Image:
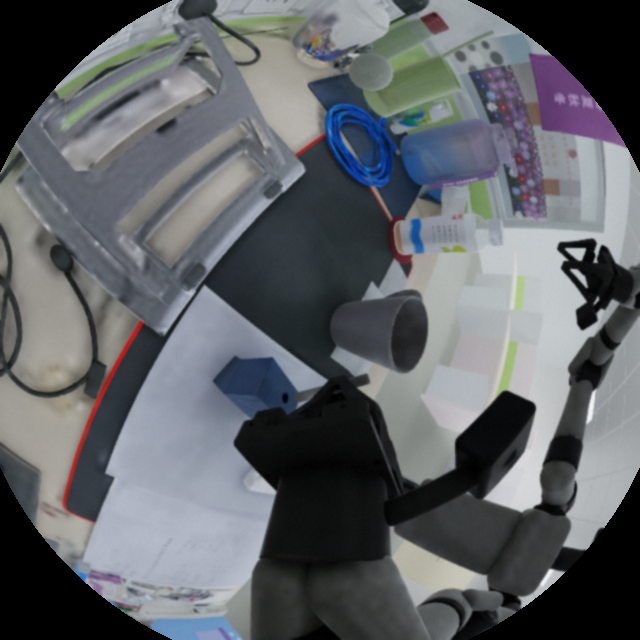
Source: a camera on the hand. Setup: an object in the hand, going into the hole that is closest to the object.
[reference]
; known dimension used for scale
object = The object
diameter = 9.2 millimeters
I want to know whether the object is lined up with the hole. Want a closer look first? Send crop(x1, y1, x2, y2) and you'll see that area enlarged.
crop(260, 360, 360, 460)
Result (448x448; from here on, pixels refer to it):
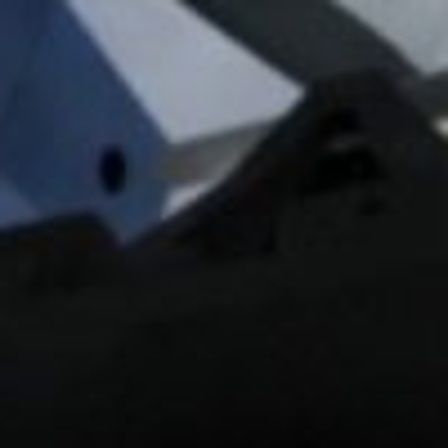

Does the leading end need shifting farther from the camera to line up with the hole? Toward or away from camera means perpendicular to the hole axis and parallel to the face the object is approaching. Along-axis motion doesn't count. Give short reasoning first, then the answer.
Leading end at (163, 169), hole at (113, 170)
Gap along the axis ≈ 9.8 mm
Pushed straight in, it lands at (120, 168)
Its miss has a component of 6.9 px farther from the camera
Scale that way ≈ 2.62 px/mm
Offset = 6.9 / 2.62 = 2.6 mm
Answer: No

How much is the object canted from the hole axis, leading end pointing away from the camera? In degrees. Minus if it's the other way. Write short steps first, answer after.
If it were straight, the object would be seen about 61° from end-on
It's seen about 67° from end-on
Its rear end leans 67 - 61 = 6° farther from the camera, so its leading end points closer to the camera
Answer: -6

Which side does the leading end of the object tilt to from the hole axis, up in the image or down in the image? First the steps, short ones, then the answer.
Leading end at (163, 169)
50 mm back along its center line: (409, 105)
If it were straight, that would be at (412, 167)
The difference has a component of 62.7 px up in the image
At about 5.48 px/mm, that's 62.7 / 5.48 = 11.4 mm
Its rear end leans asin(11.4 / 50) = 13° that way, so its leading end points down in the image
Answer: Down

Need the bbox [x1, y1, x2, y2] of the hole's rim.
[99, 145, 126, 195]

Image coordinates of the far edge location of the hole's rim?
(126, 170)

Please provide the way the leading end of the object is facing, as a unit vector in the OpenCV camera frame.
[-0.92, 0.32, 0.21]
